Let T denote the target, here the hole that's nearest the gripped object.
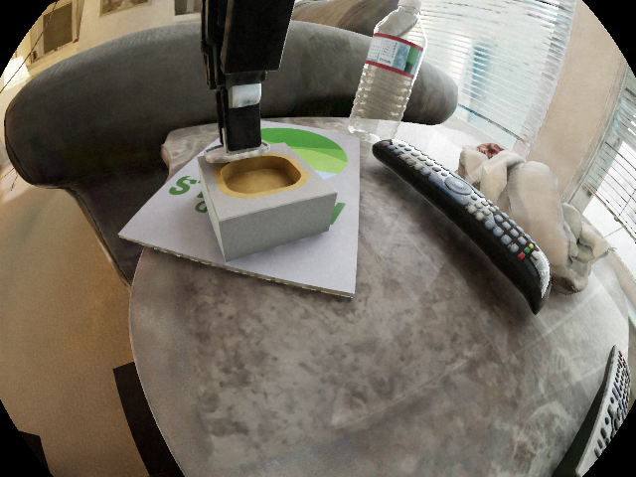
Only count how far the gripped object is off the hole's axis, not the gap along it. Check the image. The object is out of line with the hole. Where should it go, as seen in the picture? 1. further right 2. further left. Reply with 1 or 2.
1
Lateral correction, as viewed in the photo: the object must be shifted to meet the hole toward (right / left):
Right
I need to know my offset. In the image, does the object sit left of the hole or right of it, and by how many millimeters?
Left of it, 14.3 mm
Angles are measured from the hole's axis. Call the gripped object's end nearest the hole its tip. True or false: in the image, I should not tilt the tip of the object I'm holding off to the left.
False
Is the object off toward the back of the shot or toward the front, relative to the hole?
Toward the back
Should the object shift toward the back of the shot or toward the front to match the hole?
Toward the front
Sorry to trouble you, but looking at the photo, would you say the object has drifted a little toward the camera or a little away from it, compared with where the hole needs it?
away
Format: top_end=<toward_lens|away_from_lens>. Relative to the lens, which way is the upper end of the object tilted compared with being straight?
top_end=away_from_lens
